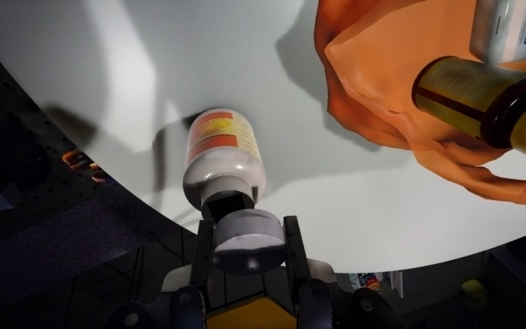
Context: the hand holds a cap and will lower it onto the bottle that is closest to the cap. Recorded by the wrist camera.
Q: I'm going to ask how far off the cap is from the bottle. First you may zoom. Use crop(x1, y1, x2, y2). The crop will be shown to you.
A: crop(150, 140, 320, 310)
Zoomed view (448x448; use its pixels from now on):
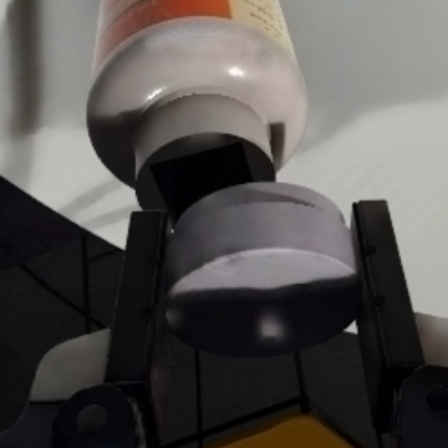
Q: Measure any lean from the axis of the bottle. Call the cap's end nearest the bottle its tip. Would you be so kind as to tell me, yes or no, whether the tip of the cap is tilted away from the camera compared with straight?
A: No
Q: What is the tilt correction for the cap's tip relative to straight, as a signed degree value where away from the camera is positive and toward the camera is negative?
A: +6°
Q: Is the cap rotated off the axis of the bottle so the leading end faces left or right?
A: right
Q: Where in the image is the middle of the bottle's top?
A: [206, 185]
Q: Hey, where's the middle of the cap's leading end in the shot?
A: [260, 237]
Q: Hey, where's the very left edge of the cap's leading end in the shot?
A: [172, 245]
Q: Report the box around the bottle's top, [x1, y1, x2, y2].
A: [135, 132, 275, 233]
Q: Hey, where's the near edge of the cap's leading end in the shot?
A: [254, 182]
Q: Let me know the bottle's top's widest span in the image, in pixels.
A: 141 px
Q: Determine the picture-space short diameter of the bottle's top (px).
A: 100 px
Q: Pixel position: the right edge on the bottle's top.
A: [276, 175]
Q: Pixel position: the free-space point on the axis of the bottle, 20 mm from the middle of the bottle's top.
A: [213, 255]
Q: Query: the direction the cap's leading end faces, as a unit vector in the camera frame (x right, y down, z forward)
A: [-0.10, -0.66, 0.75]
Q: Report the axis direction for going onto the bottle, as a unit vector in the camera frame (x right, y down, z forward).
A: [-0.17, -0.57, 0.81]
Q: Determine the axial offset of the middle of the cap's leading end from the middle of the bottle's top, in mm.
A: 17.3 mm
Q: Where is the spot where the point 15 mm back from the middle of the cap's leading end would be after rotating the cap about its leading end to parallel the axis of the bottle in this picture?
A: [269, 297]
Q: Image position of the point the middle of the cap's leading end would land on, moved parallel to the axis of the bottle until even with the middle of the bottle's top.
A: [250, 179]
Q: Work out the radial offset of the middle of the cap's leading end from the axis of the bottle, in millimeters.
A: 10.0 mm
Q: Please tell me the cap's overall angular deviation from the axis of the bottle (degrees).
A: 7 degrees
